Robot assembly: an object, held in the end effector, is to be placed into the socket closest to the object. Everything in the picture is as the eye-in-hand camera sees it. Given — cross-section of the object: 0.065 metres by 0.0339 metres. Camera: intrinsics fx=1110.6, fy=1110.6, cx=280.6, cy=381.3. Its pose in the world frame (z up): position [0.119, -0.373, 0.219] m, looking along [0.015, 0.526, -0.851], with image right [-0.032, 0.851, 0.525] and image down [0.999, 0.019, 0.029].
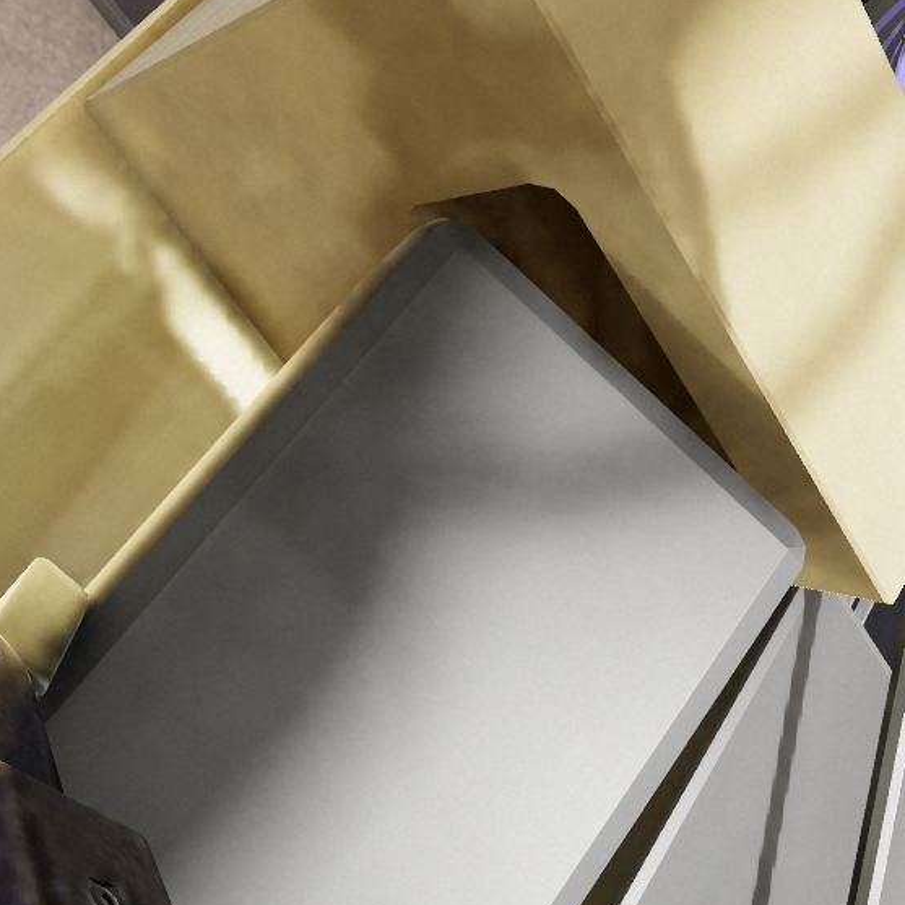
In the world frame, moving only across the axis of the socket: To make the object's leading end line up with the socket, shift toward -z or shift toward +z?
-z

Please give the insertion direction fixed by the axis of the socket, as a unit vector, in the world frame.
[-0.70, 0.72, 0.00]

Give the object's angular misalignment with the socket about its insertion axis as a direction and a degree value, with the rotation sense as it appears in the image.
anticlockwise 21 deg

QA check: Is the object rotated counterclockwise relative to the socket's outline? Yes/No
Yes

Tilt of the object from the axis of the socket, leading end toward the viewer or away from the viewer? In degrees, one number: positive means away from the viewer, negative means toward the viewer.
-5

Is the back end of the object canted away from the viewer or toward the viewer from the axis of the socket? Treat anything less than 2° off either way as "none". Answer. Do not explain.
away

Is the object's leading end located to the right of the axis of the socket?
yes

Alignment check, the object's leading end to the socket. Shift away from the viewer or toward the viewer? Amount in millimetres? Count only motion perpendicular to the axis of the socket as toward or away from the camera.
away, 12.4 mm

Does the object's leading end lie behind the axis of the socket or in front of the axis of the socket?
in front

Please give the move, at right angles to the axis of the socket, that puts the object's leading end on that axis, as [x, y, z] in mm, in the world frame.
[4.0, 3.9, -11.4]

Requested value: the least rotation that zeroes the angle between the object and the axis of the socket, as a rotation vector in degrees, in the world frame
[-3, -3, -3]

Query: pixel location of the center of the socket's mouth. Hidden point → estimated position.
[580, 367]

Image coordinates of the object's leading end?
[582, 392]

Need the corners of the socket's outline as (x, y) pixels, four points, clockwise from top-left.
[393, 209], [557, 177], [774, 531], [596, 505]

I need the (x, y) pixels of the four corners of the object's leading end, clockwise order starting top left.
[381, 270], [458, 199], [822, 537], [681, 547]

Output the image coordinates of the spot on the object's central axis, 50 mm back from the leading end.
[357, 681]

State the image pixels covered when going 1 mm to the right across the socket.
6.7

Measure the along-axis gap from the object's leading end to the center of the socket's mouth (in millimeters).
10.7 mm

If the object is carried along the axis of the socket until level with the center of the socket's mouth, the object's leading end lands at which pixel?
[622, 340]

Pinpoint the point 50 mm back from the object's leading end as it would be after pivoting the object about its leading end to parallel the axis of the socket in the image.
[361, 676]

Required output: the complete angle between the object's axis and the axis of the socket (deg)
5°
